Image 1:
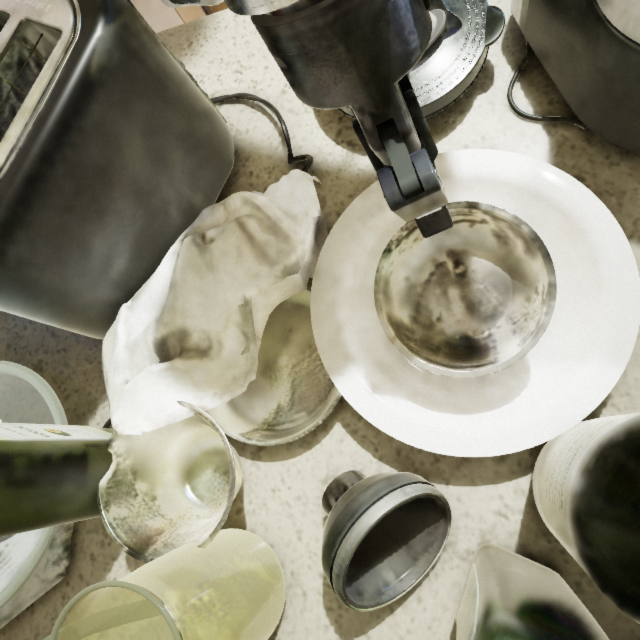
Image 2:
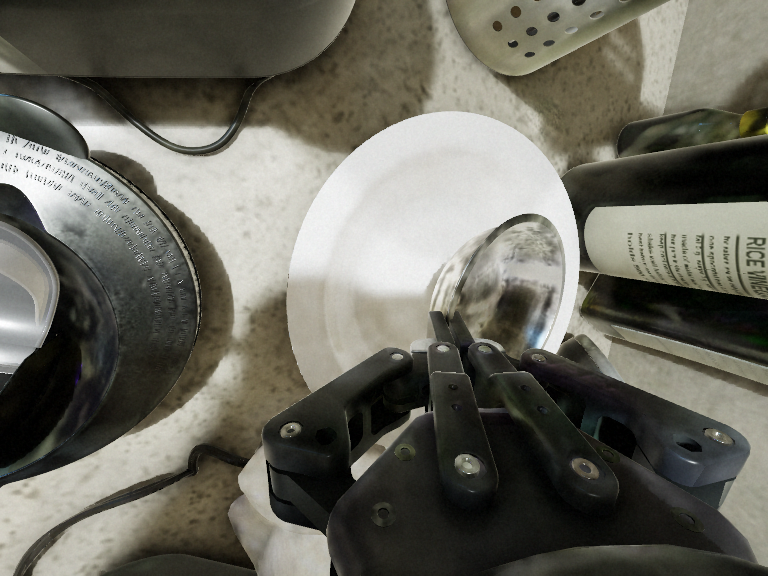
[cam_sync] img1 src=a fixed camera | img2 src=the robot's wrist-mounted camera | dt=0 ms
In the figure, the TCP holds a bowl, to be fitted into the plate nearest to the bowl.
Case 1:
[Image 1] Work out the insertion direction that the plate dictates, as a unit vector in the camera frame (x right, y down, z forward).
[0.27, 0.22, 0.94]

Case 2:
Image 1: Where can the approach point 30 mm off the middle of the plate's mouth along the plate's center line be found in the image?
[461, 281]

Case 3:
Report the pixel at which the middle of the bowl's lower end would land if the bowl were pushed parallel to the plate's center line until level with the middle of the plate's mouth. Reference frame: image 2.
[462, 295]

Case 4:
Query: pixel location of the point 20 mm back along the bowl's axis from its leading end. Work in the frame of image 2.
[496, 308]

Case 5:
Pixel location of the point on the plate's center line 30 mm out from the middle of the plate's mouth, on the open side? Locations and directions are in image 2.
[491, 306]

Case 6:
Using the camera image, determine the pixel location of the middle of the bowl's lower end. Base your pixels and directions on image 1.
[462, 291]

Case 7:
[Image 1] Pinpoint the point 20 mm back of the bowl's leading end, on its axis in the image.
[461, 290]

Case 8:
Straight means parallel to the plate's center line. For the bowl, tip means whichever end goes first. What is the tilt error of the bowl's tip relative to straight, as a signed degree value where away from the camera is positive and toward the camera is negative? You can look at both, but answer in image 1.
+14°

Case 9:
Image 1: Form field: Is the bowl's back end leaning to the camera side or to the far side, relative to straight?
The back end leans 14° to the camera side.

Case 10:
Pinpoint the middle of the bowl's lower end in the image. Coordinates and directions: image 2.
[470, 298]

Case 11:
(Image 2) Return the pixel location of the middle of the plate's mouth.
[461, 296]

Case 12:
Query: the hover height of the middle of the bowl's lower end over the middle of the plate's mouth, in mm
9.4

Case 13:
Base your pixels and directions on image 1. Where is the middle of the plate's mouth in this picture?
[462, 293]

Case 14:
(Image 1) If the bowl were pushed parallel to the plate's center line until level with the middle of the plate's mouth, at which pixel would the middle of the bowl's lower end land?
[463, 294]

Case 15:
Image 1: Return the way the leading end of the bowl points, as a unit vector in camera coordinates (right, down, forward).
[0.30, -0.03, 0.95]

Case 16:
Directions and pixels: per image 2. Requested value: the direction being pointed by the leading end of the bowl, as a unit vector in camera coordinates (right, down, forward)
[-0.58, -0.26, 0.77]
